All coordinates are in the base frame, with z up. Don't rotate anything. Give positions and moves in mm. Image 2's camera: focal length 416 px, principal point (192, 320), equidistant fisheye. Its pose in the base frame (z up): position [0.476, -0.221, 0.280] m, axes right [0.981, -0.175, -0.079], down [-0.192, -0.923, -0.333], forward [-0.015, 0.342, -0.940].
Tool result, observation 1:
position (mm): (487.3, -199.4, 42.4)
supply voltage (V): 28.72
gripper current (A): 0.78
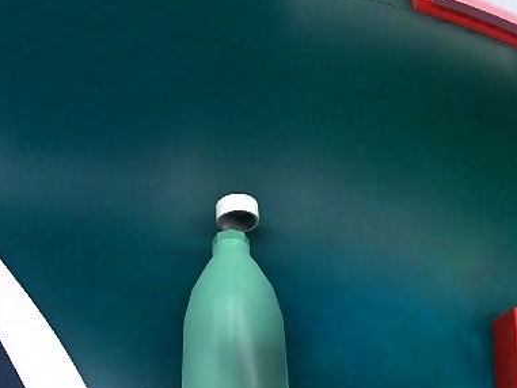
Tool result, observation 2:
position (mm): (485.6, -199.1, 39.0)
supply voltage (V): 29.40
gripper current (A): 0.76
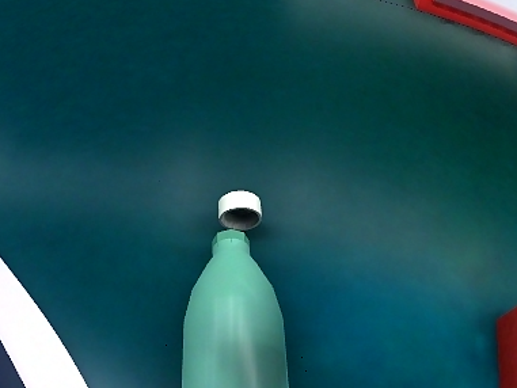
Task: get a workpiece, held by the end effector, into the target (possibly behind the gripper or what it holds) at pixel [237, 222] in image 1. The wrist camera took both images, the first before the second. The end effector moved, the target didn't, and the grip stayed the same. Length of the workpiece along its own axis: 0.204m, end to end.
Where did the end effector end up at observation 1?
(487.3, -199.4, 42.4)

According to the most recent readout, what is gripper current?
0.76 A

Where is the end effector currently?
(485.6, -199.1, 39.0)
